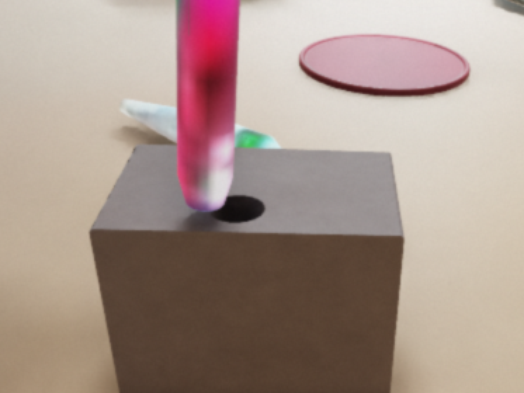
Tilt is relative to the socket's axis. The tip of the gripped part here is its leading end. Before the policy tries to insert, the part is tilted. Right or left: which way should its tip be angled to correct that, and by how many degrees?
Right, 5 degrees
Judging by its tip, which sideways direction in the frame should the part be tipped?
Right
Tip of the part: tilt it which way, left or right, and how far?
5° to the right
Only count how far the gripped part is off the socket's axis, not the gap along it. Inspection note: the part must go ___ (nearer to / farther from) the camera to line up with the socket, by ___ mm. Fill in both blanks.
Farther from, 0.9 mm
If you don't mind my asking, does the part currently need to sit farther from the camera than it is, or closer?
farther
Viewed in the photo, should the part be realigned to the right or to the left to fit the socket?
Right
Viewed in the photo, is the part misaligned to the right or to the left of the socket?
Left
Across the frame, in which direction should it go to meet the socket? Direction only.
right
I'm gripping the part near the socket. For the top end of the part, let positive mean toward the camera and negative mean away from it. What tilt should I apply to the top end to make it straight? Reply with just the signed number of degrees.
-2
